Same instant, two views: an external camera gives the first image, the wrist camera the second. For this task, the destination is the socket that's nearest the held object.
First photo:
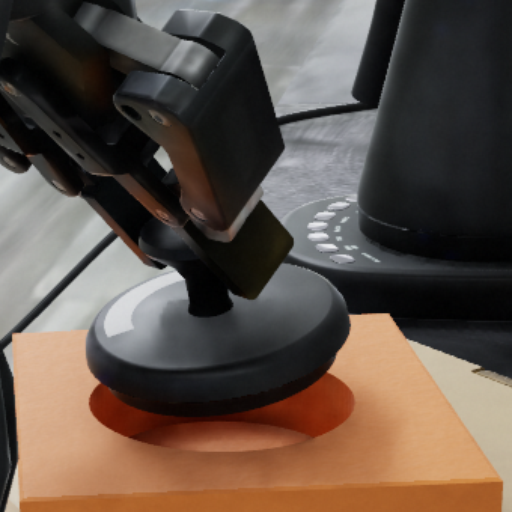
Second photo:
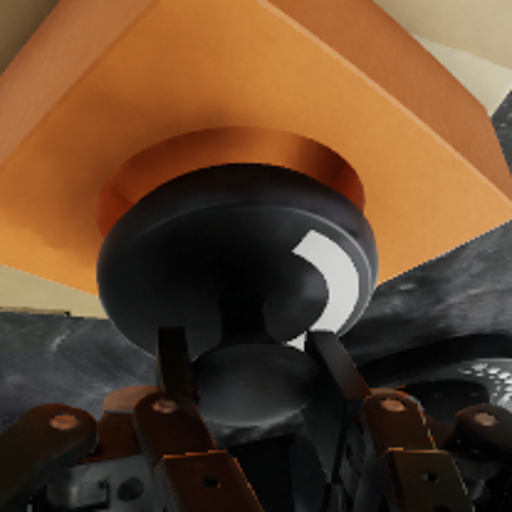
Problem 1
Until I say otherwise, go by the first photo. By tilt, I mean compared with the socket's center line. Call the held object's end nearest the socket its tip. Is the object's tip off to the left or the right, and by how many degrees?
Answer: The right, 7°
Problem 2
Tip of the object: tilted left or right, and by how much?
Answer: Right by 7°
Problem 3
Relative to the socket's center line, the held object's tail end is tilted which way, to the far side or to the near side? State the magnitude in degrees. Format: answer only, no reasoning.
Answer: 7 degrees to the near side
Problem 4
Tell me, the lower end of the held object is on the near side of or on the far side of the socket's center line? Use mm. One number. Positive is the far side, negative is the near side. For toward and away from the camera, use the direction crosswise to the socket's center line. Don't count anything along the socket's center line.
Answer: 1
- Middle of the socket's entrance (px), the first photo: (219, 399)
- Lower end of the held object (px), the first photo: (218, 359)
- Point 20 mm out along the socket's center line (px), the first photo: (218, 336)
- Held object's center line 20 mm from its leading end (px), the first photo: (209, 298)
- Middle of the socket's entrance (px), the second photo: (231, 217)
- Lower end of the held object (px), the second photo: (236, 255)
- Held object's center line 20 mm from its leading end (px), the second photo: (242, 313)
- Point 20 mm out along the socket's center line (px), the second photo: (235, 278)
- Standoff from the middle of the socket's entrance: 12 mm
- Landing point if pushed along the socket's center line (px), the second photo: (233, 218)
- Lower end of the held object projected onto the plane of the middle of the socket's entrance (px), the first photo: (219, 398)
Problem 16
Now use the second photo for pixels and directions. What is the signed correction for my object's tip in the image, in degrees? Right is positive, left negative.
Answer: 2°
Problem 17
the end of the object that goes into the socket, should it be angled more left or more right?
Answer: right
